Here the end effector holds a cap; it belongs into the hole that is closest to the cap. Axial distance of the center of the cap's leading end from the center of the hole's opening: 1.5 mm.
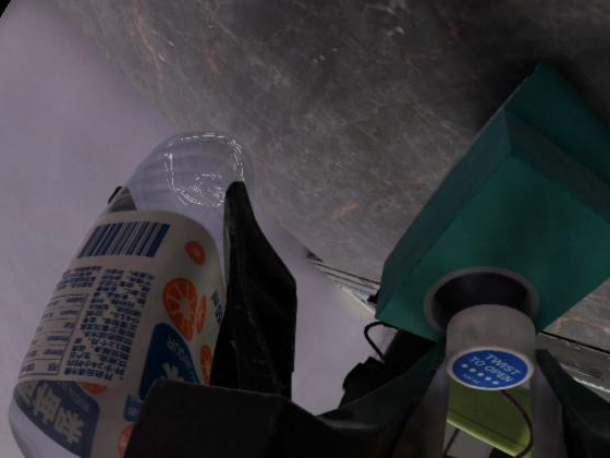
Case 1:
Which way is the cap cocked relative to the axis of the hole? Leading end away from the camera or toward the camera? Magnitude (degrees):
2° toward
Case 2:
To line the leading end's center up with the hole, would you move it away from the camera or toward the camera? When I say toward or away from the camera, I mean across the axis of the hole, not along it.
toward
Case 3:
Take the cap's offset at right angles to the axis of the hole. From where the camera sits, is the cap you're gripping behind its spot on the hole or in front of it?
Behind
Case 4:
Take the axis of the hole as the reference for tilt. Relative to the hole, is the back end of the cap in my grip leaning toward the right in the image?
No
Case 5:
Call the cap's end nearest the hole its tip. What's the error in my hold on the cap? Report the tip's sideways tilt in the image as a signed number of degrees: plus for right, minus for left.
4°
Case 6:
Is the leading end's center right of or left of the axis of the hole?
right
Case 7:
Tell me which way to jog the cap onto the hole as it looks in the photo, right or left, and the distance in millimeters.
Left, 2.8 millimeters
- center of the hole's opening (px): [481, 308]
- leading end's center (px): [491, 331]
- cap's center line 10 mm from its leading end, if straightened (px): [492, 355]
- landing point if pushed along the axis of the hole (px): [490, 328]
